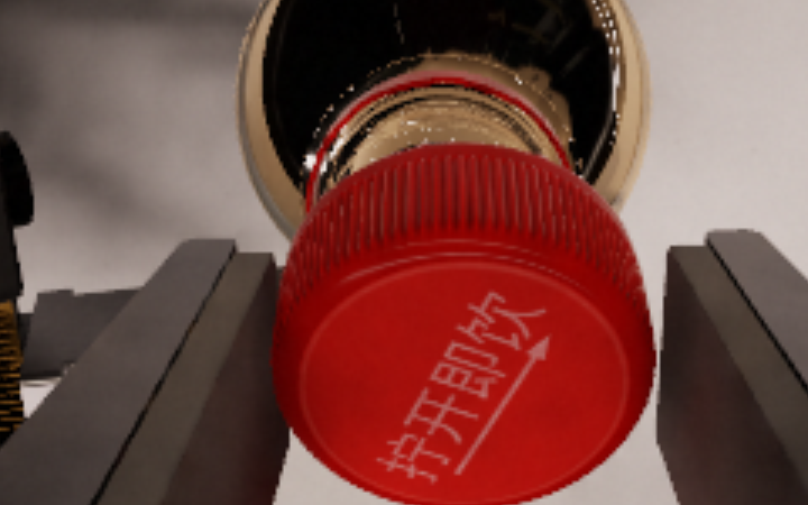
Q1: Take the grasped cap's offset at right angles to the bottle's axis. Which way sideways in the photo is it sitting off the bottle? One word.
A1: right
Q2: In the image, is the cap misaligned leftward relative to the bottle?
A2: No
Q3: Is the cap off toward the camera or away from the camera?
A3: toward the camera
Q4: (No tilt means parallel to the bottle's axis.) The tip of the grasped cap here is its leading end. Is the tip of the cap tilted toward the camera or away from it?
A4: toward
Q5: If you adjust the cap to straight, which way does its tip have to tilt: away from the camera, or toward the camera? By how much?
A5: Away from the camera, 16 degrees
